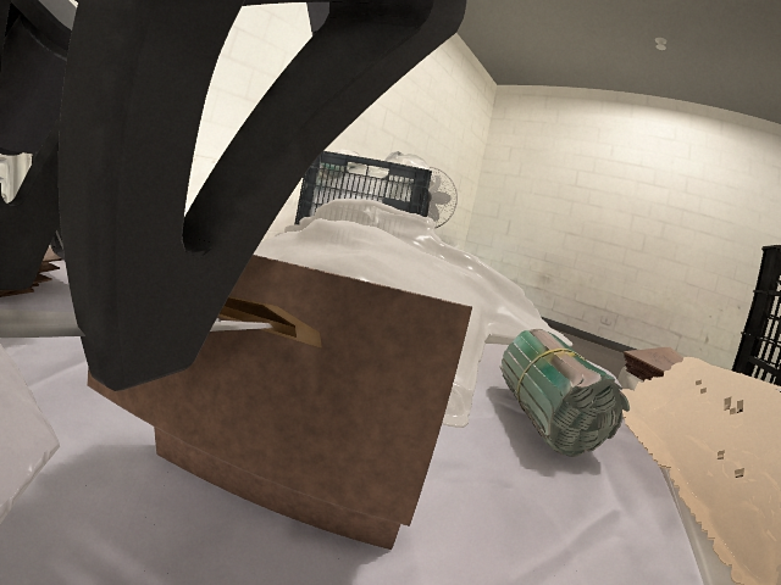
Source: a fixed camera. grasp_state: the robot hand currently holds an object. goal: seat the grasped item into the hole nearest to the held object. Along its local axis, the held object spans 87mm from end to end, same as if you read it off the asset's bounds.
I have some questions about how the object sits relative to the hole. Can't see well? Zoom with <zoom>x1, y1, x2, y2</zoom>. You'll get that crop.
<zoom>0, 80, 480, 560</zoom>
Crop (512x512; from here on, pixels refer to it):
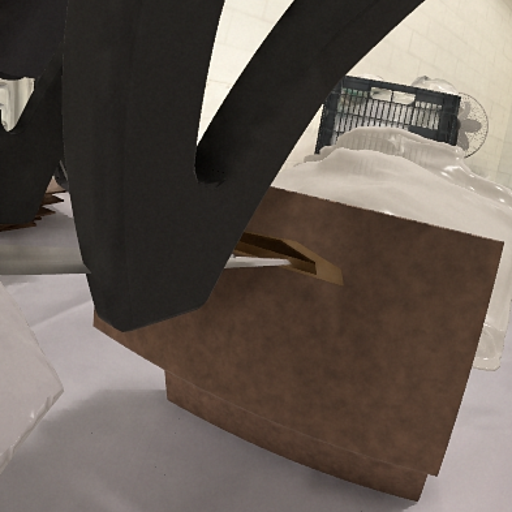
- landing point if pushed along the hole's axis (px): [219, 256]
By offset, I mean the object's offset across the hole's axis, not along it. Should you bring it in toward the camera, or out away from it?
In toward the camera
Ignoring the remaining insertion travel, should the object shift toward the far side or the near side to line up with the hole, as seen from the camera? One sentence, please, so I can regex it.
It should shift toward the near side.
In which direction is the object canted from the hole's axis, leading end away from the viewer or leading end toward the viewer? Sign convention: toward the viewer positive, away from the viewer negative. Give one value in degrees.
-1
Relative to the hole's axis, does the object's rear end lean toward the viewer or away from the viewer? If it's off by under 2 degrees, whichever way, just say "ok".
ok
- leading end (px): [211, 256]
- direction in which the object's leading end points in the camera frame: [0.10, 0.07, 0.99]
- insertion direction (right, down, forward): [0.13, 0.06, 0.99]
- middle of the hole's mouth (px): [224, 234]
